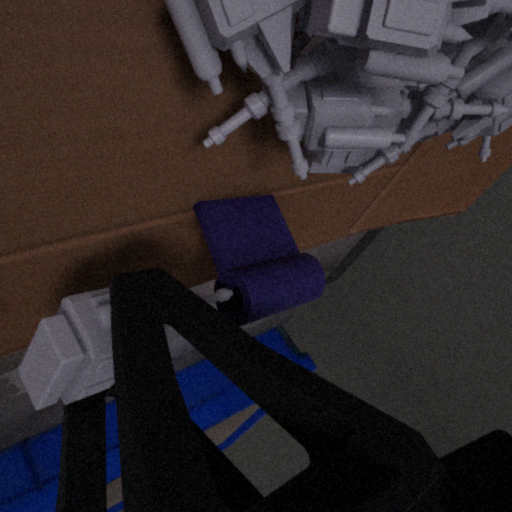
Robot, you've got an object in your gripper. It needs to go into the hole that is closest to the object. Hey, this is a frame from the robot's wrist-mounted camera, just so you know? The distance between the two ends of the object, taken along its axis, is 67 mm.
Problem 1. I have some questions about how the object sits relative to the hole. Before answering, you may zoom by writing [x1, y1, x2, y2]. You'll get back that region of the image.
[170, 230, 270, 330]
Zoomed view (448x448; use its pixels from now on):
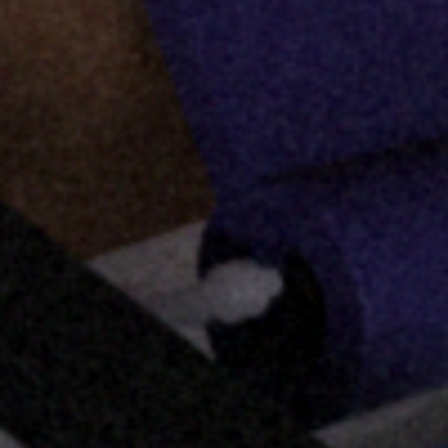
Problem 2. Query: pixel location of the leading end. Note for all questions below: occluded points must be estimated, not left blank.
[271, 281]
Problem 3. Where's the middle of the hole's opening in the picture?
[276, 306]
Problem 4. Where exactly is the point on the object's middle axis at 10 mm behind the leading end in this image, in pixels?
[175, 308]
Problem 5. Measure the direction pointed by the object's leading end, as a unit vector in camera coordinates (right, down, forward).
[0.66, -0.14, 0.74]
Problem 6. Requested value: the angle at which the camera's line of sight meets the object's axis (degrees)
46°
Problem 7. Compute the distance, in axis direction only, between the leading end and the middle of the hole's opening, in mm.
2.0 mm
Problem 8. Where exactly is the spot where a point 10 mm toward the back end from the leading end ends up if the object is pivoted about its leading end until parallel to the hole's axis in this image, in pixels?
[167, 310]
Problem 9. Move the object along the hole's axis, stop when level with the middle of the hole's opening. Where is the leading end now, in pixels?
[291, 275]
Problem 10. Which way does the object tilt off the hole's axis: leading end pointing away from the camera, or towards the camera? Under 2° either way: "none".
Away
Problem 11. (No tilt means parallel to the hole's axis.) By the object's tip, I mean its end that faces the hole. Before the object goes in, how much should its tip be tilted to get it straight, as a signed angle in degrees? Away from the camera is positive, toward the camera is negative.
-5°
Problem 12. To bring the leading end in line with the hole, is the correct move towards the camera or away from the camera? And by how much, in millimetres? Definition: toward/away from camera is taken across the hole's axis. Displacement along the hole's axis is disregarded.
Away, 2.7 mm
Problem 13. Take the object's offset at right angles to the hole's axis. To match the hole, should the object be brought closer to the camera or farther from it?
Farther
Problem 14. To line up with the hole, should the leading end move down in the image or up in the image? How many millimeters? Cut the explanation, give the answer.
Down, 2.0 mm
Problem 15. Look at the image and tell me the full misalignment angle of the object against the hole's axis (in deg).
5°
